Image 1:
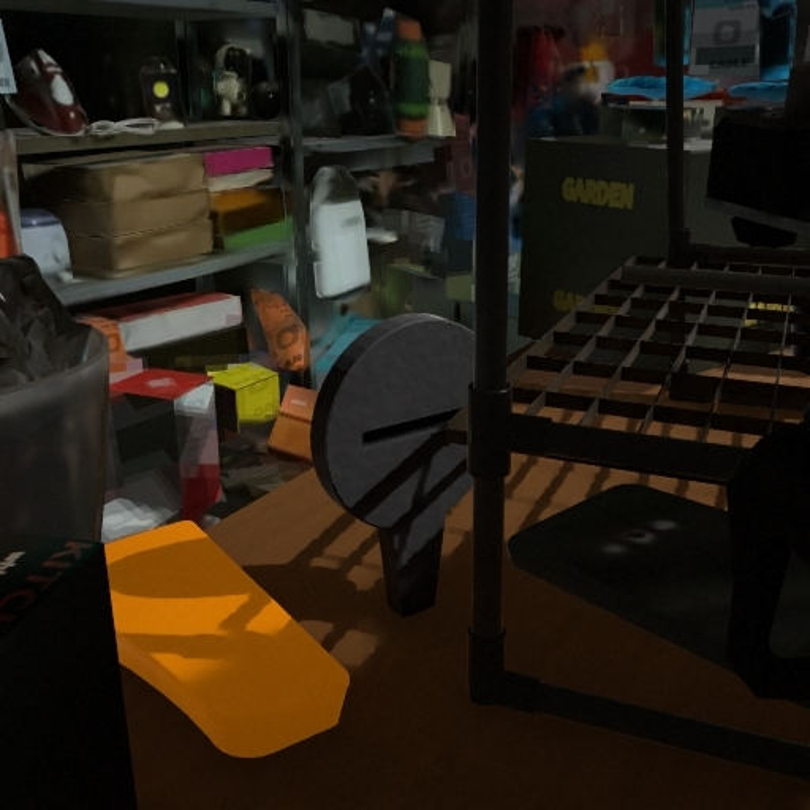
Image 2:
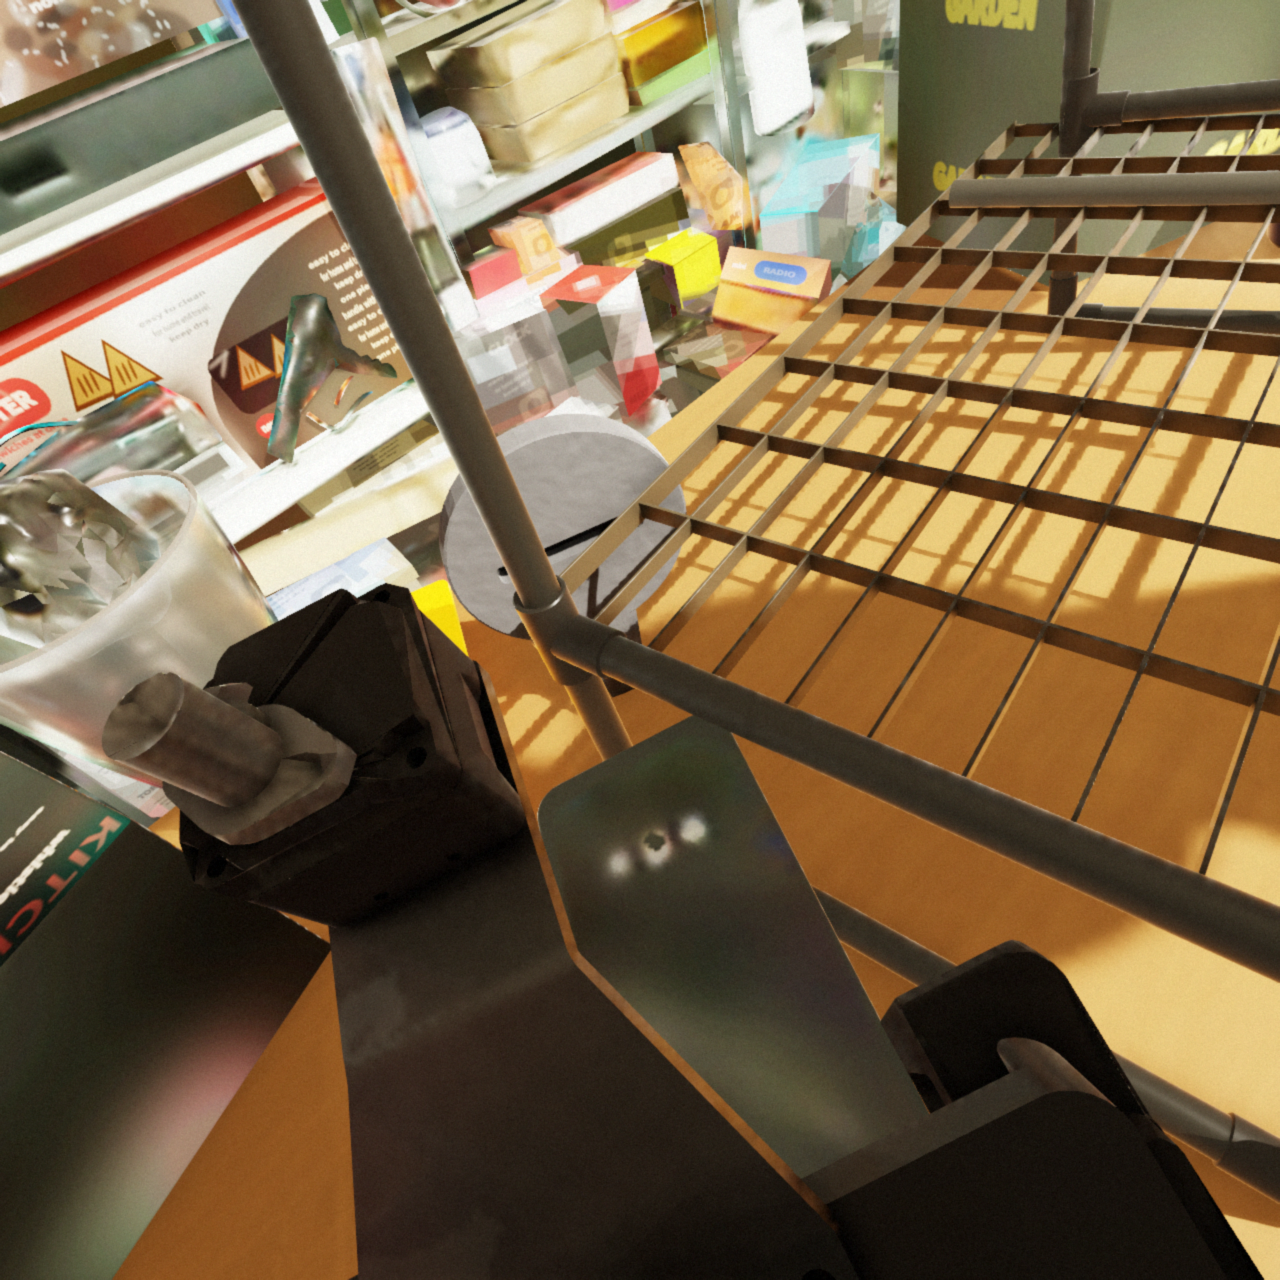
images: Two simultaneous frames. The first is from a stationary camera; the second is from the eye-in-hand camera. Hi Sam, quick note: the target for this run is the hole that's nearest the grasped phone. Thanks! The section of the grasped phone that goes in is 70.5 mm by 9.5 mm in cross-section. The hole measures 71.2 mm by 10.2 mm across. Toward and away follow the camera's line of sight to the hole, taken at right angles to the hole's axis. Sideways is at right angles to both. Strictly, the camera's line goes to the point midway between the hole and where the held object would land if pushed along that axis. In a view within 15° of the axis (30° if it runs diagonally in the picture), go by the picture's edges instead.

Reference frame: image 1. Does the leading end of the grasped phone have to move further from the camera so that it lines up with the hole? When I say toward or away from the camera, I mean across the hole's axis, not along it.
yes
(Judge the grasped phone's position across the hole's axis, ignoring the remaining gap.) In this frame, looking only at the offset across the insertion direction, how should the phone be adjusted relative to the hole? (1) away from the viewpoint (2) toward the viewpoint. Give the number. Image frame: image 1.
1
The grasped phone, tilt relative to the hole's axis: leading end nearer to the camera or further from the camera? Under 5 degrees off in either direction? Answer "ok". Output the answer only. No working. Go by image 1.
further
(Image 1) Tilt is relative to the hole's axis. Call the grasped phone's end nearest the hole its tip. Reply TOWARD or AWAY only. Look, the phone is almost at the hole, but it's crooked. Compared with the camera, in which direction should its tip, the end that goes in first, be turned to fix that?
TOWARD
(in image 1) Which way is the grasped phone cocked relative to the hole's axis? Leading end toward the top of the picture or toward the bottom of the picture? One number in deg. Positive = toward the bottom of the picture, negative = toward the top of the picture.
5
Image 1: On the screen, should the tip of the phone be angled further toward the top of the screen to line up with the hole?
Yes
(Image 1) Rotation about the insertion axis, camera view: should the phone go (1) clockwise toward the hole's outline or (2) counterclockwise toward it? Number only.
1
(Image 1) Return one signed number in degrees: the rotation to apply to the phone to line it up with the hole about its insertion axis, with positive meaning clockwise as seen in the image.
8
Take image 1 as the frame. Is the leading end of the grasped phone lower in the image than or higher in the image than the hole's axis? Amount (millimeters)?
7.0 mm lower
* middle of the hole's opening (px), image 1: (420, 427)
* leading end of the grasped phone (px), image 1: (565, 518)
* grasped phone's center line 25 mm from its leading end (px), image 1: (608, 535)
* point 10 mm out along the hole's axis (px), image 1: (432, 433)
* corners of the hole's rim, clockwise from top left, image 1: (362, 432), (474, 404), (473, 422), (362, 451)
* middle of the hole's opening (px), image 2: (571, 546)
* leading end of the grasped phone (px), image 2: (628, 756)
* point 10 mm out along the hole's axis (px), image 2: (577, 558)
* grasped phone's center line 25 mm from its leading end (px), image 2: (647, 811)
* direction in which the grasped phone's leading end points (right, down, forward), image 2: [-0.25, -0.57, 0.78]
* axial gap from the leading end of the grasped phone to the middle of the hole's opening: 120.4 mm
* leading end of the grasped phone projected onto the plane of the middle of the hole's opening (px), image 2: (540, 557)
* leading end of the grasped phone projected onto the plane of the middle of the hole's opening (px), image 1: (397, 430)
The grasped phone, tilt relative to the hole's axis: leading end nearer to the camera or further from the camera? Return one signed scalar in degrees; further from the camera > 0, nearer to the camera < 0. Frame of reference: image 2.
8
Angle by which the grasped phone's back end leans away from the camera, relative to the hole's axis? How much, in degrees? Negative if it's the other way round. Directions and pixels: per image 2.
-8
